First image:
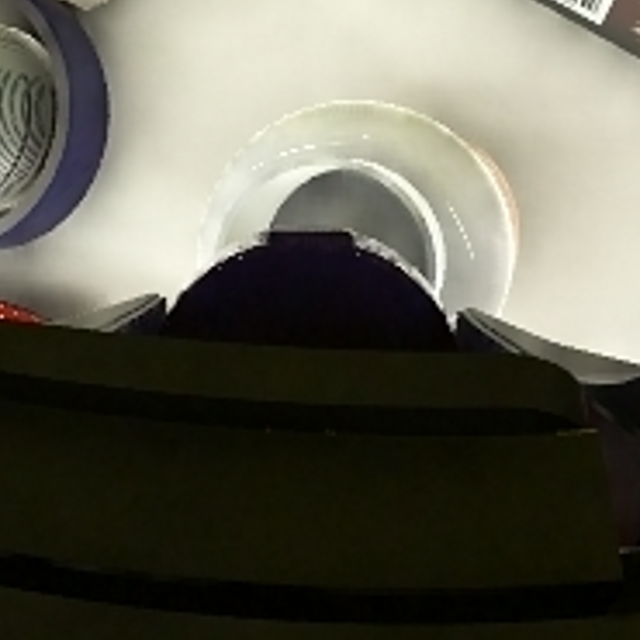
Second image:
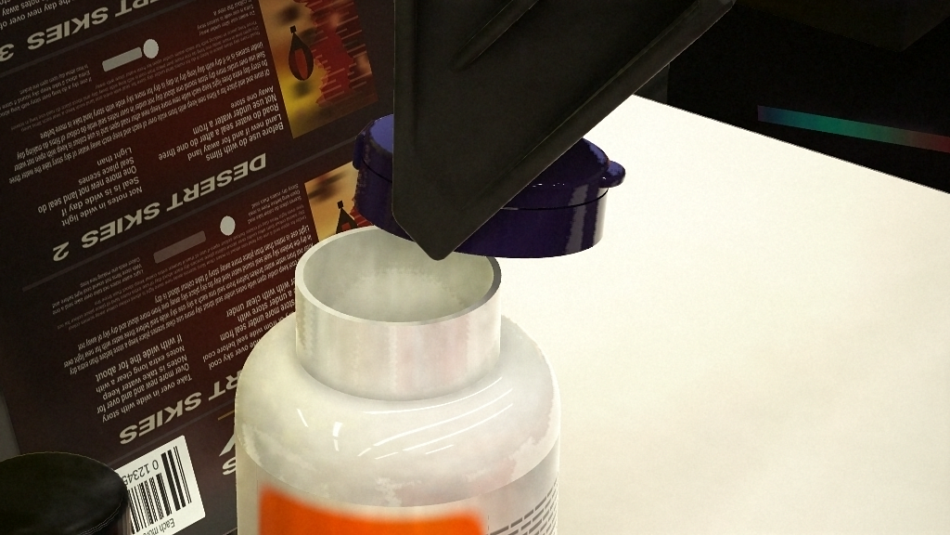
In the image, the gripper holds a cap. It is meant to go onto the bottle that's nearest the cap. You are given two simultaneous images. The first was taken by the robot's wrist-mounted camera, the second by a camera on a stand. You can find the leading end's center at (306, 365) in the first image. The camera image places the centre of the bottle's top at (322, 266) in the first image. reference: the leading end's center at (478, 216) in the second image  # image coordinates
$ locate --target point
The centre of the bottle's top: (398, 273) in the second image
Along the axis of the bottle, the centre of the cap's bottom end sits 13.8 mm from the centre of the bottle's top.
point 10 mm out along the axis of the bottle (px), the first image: (310, 271)
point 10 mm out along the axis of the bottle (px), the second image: (398, 227)
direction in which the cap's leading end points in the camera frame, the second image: [-0.13, 0.94, 0.32]
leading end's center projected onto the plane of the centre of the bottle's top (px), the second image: (477, 280)
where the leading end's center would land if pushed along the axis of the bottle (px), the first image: (324, 351)
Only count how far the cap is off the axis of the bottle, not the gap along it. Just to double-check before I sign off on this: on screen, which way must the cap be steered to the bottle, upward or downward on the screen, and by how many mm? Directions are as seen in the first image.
Upward, 15 mm
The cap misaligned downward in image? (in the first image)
Yes
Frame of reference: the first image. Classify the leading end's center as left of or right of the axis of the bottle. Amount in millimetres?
0 mm
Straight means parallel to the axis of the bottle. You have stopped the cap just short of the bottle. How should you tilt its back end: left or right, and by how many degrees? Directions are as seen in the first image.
Left, 12°
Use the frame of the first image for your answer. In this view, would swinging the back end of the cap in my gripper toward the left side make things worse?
No
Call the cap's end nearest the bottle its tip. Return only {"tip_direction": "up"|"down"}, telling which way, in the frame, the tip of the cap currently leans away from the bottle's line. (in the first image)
{"tip_direction": "up"}
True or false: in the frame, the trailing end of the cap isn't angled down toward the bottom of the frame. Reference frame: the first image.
False
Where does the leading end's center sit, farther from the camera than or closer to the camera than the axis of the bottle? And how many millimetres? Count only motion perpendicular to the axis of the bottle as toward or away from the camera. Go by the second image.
2 mm closer
